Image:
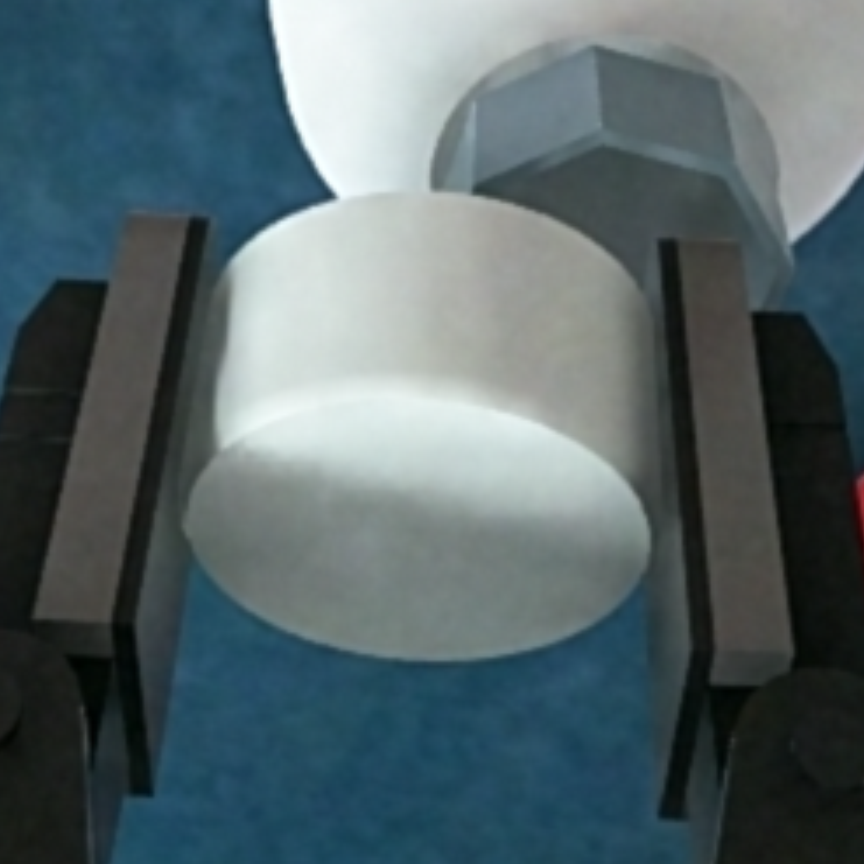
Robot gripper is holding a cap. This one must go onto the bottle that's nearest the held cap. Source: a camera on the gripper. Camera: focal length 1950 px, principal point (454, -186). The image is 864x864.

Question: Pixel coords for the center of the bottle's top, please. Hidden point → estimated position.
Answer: (613, 282)

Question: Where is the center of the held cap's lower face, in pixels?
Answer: (430, 341)

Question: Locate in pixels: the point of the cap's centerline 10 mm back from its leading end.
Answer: (423, 449)

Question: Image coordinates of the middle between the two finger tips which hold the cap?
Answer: (426, 353)

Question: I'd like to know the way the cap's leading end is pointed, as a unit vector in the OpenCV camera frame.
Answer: [0.05, -0.61, 0.79]

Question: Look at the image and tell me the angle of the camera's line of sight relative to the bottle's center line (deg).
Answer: 37

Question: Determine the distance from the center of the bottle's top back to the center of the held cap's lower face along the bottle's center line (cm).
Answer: 0.90

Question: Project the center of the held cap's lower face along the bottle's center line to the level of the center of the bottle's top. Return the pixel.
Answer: (433, 273)

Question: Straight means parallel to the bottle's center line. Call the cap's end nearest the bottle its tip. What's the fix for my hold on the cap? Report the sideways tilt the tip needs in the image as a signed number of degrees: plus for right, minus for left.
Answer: -2°

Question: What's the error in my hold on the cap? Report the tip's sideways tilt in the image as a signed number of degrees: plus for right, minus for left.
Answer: 2°

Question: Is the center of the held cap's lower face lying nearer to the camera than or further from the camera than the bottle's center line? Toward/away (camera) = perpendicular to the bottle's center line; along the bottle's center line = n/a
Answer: Nearer

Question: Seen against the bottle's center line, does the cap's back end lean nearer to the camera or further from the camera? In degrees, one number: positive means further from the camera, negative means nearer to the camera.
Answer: 15

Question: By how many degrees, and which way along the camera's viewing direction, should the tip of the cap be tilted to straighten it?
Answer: 15° away from the camera

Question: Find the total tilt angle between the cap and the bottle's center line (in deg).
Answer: 15
